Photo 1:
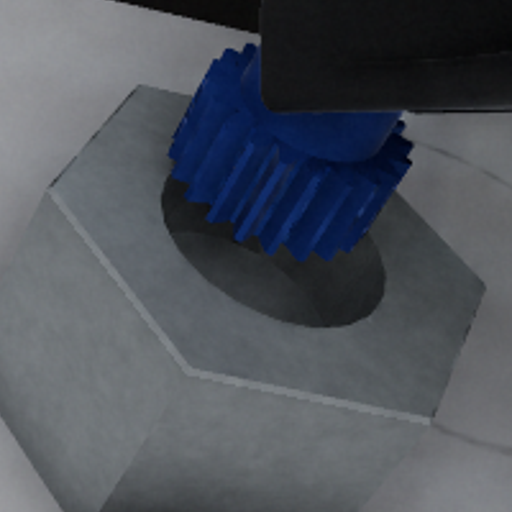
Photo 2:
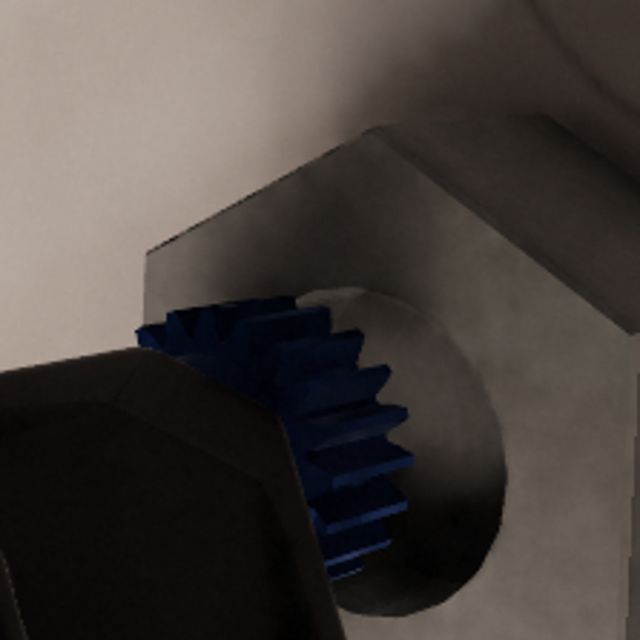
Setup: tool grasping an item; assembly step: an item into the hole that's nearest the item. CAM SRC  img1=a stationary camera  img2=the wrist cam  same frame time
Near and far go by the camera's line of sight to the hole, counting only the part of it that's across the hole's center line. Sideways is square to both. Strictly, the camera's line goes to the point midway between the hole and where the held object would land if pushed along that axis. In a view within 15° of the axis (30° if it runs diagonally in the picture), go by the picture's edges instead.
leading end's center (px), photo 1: [266, 186]
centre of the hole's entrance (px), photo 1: [273, 236]
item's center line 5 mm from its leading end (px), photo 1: [286, 151]
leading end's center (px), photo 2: [289, 438]
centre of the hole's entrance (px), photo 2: [357, 451]
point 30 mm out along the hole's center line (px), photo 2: [115, 523]
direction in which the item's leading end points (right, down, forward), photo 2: [0.69, 0.01, 0.72]
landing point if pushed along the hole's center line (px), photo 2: [320, 429]
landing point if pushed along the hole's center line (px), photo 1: [248, 214]
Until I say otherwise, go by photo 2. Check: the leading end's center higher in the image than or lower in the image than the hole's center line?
higher
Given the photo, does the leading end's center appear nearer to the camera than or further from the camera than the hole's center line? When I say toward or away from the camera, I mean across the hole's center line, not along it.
further
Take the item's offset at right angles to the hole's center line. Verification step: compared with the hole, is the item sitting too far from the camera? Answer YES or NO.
YES
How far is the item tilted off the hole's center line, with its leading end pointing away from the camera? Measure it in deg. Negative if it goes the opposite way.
0
